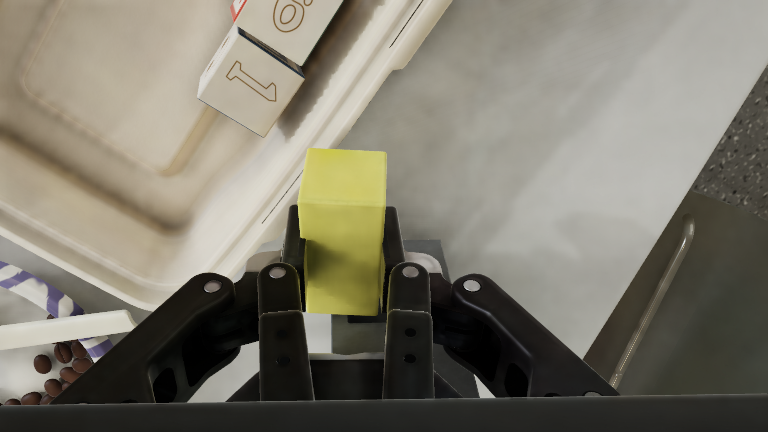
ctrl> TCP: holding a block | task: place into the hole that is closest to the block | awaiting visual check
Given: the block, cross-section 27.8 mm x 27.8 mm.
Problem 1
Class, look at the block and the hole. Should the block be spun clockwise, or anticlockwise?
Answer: anticlockwise
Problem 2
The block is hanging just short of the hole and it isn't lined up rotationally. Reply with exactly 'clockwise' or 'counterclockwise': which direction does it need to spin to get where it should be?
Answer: counterclockwise
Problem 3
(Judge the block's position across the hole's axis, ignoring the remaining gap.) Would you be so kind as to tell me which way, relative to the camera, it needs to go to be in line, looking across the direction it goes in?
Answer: Toward the camera
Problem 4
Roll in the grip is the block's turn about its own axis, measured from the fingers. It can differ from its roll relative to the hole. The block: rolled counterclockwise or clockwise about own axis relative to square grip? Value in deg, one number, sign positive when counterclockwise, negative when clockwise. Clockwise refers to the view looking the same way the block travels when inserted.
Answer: -5
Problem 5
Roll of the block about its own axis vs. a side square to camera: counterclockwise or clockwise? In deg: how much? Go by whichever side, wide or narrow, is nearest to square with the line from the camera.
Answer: 4° clockwise
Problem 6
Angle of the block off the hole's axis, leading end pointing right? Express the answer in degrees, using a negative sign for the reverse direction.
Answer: 0
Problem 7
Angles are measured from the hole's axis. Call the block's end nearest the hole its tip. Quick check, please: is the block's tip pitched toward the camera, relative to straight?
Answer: No
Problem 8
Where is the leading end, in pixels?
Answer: [344, 287]
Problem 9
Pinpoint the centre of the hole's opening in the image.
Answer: [382, 295]
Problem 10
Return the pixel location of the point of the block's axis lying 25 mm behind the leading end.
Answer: [344, 246]
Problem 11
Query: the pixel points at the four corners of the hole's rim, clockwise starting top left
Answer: [345, 271], [413, 270], [422, 321], [347, 323]
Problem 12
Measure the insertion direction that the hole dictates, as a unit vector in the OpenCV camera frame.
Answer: [-0.06, 0.79, 0.61]
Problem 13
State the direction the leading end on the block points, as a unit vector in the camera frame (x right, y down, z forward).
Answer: [-0.05, 0.71, 0.70]
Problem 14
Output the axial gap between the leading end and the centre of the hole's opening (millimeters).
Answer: 2.5
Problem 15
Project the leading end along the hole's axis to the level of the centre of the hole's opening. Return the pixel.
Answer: [344, 291]
